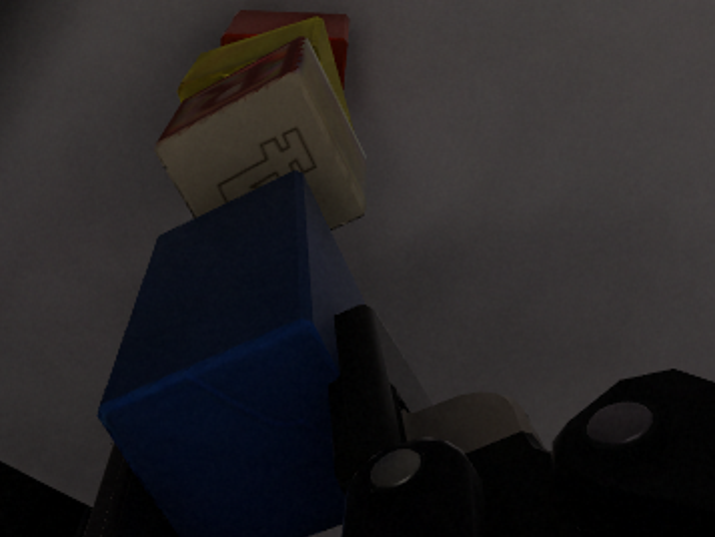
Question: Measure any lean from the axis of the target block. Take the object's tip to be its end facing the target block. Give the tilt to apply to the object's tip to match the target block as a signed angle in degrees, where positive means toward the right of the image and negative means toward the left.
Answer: +4°
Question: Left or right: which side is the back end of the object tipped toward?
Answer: Right
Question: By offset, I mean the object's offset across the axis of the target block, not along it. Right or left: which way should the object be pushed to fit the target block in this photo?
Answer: It should be pushed to the left.
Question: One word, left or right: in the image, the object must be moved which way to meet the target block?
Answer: left
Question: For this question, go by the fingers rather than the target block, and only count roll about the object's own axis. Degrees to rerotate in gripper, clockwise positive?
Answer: -3°
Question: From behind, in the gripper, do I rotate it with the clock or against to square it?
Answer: against
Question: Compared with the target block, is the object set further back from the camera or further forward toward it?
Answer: Further back
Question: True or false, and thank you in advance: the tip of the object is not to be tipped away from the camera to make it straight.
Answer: True
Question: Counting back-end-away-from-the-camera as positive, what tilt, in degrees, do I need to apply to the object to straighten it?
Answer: 4 degrees
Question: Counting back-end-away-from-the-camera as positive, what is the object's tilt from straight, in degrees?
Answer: -4 degrees
